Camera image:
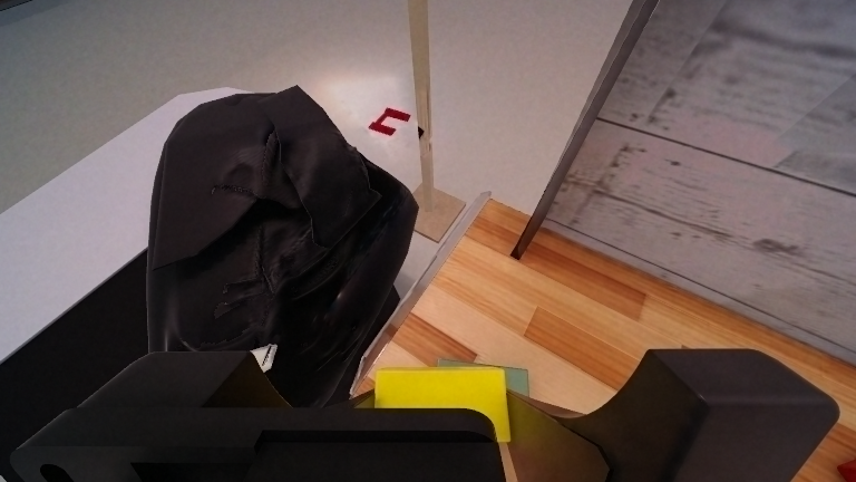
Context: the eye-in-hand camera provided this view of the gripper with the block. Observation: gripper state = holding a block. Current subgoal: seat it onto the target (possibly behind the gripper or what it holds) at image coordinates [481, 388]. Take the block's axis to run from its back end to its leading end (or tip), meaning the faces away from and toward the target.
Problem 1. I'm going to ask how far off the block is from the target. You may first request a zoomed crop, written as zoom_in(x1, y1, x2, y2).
zoom_in(260, 202, 540, 482)
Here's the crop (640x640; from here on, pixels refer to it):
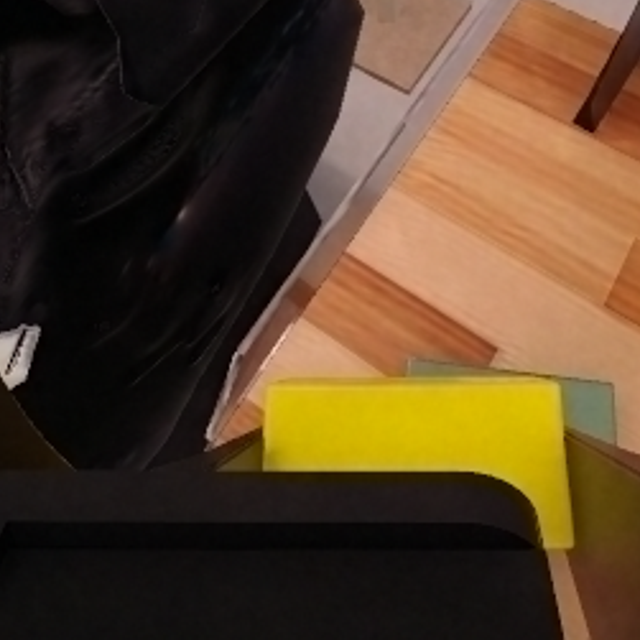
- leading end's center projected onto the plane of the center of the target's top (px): [413, 451]
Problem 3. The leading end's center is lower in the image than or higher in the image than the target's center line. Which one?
lower
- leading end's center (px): [411, 443]
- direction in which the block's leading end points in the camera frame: [0.02, 0.37, 0.93]
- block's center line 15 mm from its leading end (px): [412, 453]
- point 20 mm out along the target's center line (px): [515, 418]
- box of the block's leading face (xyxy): [280, 376, 546, 515]
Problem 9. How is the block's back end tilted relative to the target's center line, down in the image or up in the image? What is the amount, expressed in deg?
down, 10°
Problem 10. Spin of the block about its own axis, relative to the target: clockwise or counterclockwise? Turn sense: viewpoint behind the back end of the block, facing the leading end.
counterclockwise
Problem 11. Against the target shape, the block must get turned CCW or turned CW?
CW
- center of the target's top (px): [507, 425]
